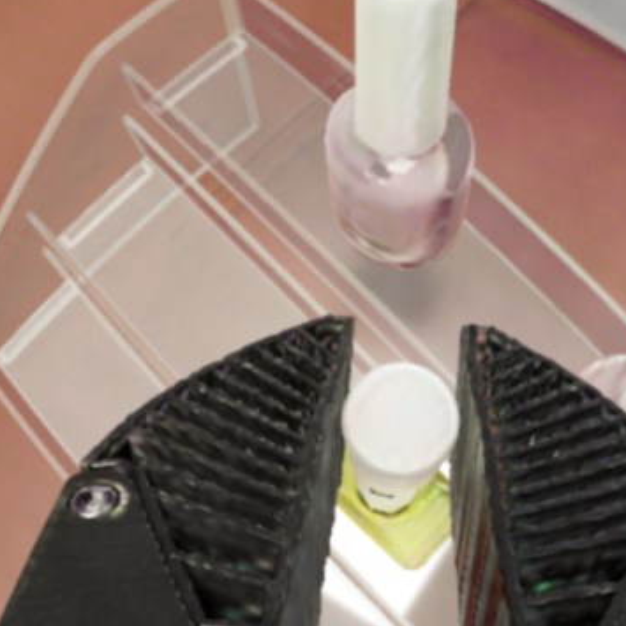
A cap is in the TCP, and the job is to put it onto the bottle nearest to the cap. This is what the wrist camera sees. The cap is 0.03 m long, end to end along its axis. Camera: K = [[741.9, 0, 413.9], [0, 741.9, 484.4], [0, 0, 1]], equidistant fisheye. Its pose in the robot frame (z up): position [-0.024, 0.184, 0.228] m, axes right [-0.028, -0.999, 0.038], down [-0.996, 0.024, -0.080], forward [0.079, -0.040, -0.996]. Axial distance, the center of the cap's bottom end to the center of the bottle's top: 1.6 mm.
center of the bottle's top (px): [387, 471]
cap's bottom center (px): [396, 448]
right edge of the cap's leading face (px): [443, 449]
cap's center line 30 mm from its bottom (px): [400, 418]
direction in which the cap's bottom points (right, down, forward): [-0.05, 0.09, 1.00]
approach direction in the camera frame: [-0.04, 0.08, 1.00]
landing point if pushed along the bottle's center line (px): [396, 450]
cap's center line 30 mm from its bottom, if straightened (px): [399, 419]
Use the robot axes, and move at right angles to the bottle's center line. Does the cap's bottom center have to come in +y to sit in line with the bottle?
yes
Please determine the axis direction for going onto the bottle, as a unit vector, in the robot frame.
[0.00, 0.00, -1.00]
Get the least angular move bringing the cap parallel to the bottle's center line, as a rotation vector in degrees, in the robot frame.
[0, 0, 0]
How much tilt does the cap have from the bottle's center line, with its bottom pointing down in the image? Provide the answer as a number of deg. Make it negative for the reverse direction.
0
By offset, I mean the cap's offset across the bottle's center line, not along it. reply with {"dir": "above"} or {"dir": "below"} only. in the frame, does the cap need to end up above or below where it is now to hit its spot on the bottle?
{"dir": "below"}
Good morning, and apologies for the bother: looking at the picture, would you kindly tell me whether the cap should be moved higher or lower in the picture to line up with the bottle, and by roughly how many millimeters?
Lower, by 3.8 mm
